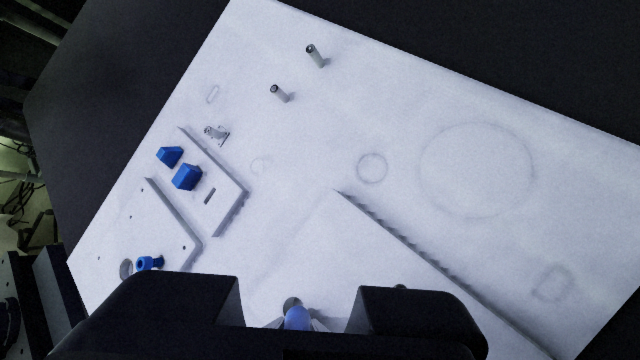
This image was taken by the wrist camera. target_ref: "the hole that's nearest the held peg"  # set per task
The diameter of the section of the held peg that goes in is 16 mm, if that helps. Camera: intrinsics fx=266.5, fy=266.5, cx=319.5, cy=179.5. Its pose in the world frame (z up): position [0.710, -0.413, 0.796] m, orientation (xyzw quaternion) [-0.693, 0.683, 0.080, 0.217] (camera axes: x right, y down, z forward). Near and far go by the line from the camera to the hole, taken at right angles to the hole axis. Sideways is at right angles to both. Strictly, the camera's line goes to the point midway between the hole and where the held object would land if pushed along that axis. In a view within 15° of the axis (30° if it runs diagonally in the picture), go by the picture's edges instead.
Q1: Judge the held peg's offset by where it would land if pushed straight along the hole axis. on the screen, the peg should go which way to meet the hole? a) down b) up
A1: b
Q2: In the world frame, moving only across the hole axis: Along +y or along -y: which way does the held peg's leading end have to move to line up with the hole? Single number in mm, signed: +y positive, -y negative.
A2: 7
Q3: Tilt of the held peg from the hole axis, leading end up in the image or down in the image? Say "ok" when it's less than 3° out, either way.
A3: Up
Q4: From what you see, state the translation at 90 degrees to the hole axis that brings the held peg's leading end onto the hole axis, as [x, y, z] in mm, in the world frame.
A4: [2.0, 7.2, 0.0]
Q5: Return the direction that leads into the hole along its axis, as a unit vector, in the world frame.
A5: [0.00, 0.00, -1.00]
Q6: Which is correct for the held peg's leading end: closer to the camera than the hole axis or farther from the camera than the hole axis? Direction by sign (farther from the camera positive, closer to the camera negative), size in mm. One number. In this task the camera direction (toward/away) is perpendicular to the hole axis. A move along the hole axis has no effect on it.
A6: -5
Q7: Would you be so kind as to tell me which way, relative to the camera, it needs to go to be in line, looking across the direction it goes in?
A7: Away from the camera
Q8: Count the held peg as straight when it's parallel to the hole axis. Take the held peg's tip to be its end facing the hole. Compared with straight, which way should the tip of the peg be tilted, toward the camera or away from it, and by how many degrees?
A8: Toward the camera, 23°
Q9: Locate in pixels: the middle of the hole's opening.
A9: (293, 310)
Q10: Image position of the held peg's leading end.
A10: (297, 318)
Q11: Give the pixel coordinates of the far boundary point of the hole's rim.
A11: (284, 315)
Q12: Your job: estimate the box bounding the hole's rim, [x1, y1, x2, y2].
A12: [283, 297, 304, 324]
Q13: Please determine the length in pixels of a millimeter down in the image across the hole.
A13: 1.6
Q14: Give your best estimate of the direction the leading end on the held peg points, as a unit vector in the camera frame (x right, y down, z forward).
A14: [-0.05, 0.16, 0.99]
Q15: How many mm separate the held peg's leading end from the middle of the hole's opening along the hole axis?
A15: 7 mm
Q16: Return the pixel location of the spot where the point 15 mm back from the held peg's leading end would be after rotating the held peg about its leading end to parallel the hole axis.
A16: (285, 325)
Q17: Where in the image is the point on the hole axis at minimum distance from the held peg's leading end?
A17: (288, 313)
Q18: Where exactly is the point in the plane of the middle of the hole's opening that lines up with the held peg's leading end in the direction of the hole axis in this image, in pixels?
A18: (303, 315)
